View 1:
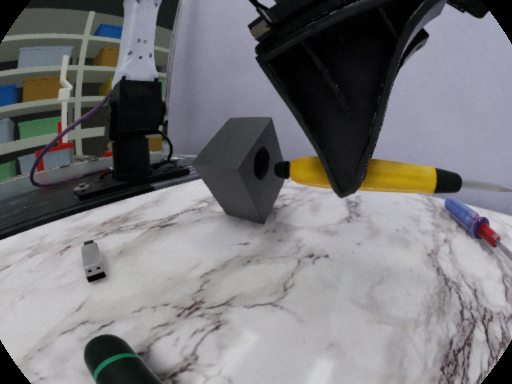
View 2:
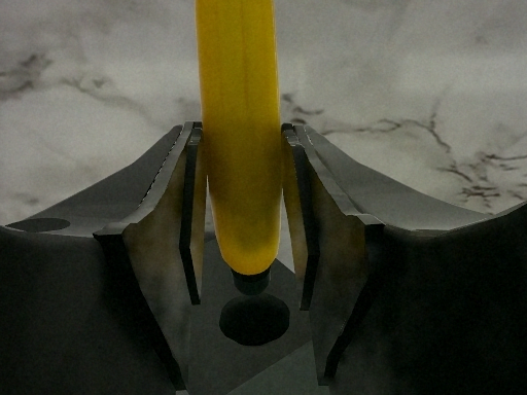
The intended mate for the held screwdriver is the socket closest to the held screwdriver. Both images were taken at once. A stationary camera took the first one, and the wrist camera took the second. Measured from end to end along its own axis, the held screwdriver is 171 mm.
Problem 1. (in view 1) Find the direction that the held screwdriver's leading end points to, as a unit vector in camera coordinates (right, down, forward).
[-0.86, -0.08, 0.51]
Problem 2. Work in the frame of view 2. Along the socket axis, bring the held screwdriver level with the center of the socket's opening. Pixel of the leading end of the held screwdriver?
x=253, y=310
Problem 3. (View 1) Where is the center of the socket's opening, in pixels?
x=262, y=163
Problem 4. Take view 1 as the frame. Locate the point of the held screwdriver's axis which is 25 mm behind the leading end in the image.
x=311, y=171
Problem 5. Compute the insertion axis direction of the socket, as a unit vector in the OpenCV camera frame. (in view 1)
[-0.87, -0.17, 0.47]
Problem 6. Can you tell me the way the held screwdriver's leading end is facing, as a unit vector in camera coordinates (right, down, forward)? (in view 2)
[0.03, 0.79, 0.61]
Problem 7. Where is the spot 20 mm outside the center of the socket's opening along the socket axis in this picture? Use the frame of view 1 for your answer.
x=288, y=166
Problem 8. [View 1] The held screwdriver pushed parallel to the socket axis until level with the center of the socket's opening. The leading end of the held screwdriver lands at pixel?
x=262, y=167
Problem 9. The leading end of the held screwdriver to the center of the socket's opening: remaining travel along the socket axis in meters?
0.0106 m
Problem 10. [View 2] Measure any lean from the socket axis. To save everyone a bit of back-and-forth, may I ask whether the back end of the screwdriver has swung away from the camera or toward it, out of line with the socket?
Toward
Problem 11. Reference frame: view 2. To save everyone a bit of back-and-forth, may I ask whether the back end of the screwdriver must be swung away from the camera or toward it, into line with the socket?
Away
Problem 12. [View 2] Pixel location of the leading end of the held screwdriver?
x=252, y=286
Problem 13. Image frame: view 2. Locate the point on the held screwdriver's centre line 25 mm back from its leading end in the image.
x=248, y=228
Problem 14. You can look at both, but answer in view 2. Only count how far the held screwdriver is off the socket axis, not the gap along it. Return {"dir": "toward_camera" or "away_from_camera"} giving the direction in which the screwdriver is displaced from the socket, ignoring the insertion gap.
{"dir": "away_from_camera"}
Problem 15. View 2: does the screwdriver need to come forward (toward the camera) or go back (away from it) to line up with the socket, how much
forward, 3.2 mm
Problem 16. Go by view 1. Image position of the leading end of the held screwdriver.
x=275, y=169
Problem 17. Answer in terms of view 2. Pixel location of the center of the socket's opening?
x=254, y=317
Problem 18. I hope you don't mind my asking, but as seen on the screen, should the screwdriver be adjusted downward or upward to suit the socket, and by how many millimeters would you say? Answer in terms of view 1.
Upward, 3.0 mm
